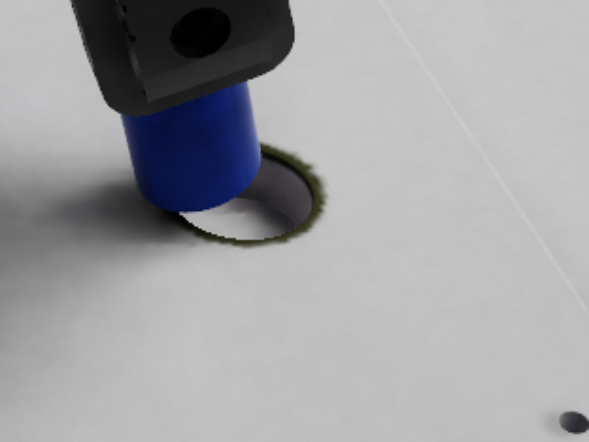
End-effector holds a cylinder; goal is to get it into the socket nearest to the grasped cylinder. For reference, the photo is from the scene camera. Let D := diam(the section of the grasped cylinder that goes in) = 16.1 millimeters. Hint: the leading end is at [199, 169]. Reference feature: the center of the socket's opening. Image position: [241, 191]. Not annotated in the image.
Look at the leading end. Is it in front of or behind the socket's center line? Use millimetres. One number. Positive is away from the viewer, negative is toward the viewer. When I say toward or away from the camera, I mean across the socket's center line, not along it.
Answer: -2

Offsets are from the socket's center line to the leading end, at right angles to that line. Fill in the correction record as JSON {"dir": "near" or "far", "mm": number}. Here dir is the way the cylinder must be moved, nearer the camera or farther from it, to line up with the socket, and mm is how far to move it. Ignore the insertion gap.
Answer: {"dir": "far", "mm": 2}

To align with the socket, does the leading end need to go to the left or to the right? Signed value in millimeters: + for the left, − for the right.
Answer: -5

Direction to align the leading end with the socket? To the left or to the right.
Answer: Right

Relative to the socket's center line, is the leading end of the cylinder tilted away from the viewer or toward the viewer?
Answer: Away

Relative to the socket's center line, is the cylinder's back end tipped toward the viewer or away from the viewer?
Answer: Toward

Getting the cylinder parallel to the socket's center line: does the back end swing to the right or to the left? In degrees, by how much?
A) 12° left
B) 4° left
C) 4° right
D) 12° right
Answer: D

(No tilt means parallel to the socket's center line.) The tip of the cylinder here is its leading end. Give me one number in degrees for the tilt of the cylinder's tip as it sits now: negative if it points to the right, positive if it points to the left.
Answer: -12°
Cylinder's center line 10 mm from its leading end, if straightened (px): [205, 103]
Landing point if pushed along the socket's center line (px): [196, 199]
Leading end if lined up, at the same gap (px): [244, 161]
